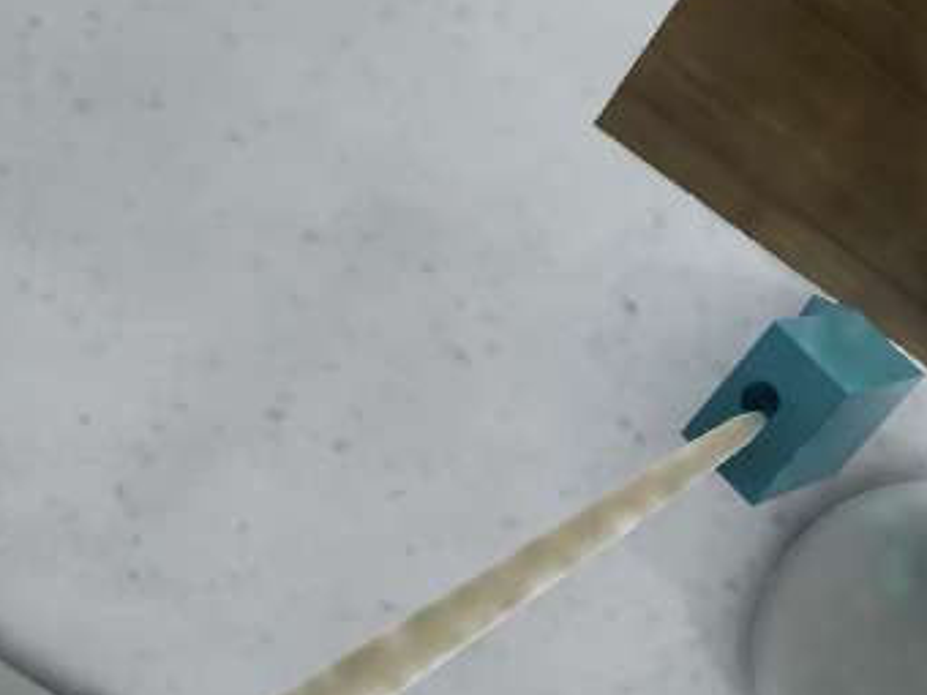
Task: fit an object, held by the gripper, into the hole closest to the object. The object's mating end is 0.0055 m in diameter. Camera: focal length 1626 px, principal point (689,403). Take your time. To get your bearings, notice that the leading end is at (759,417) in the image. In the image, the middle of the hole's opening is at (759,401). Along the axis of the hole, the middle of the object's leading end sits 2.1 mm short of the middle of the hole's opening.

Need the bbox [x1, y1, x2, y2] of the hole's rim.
[740, 380, 779, 422]
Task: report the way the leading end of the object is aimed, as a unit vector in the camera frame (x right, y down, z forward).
[0.27, -0.14, 0.95]
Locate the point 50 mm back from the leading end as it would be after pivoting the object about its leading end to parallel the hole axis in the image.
(638,448)
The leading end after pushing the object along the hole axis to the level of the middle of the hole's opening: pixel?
(763,416)
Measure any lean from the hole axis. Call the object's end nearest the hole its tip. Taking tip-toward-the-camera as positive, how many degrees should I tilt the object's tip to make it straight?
9 degrees
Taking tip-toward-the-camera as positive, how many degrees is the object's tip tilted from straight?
-9 degrees
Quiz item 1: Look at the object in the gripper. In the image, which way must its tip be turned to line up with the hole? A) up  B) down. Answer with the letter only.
B
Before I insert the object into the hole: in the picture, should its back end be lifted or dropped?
Lifted
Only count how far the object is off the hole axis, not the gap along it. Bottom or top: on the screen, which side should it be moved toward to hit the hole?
top
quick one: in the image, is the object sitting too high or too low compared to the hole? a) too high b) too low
b
